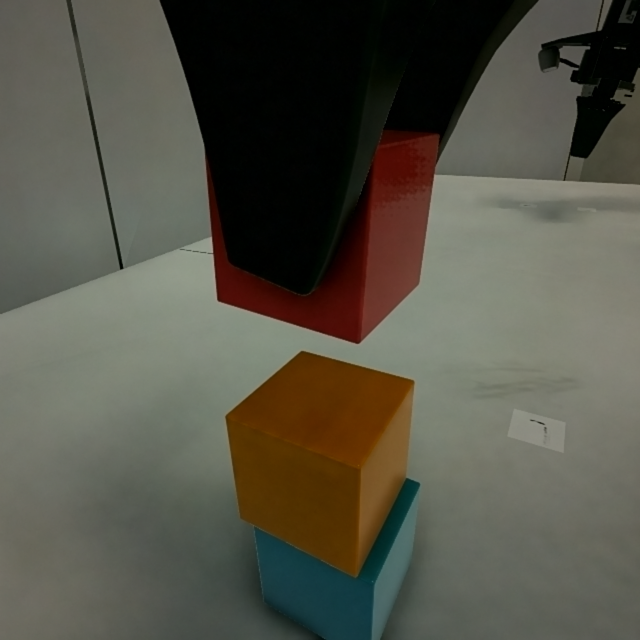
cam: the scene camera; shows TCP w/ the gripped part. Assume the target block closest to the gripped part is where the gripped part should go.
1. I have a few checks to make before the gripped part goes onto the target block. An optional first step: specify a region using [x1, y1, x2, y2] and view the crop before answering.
[160, 250, 490, 580]
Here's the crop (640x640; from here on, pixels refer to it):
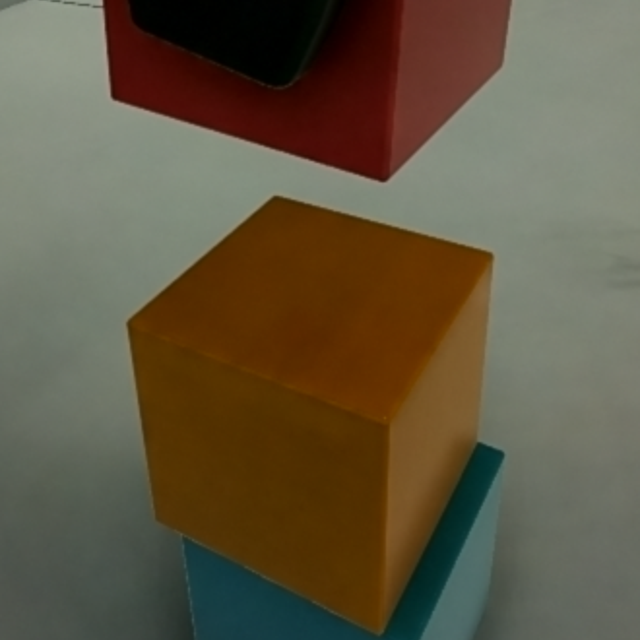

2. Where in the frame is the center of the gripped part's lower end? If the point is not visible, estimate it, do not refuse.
[318, 84]

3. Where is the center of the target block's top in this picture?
[319, 284]

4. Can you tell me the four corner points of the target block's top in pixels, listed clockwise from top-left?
[121, 321], [273, 191], [497, 251], [388, 423]

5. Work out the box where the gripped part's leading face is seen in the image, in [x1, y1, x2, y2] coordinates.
[108, 17, 503, 187]

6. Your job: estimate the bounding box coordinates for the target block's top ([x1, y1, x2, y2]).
[121, 191, 497, 423]

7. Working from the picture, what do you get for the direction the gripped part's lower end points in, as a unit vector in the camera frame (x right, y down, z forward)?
[-0.03, 0.89, 0.46]

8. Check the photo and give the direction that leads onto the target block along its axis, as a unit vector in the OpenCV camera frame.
[0.02, 0.90, 0.44]

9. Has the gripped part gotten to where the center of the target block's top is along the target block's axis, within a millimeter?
No

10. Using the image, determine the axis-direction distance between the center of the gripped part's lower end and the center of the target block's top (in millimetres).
28.5 mm

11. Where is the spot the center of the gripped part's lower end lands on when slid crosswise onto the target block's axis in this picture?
[317, 106]

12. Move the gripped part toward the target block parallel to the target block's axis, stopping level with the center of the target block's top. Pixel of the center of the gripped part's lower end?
[320, 255]

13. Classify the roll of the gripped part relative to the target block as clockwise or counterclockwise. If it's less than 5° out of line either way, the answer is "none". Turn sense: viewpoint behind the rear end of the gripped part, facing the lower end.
none

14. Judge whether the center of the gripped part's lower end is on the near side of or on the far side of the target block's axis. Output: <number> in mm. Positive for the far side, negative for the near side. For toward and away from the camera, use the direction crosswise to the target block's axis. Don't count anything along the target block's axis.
7.3

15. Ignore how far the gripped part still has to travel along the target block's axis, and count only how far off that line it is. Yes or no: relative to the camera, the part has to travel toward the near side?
Yes

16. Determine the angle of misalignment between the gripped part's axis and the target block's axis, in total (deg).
2.9°
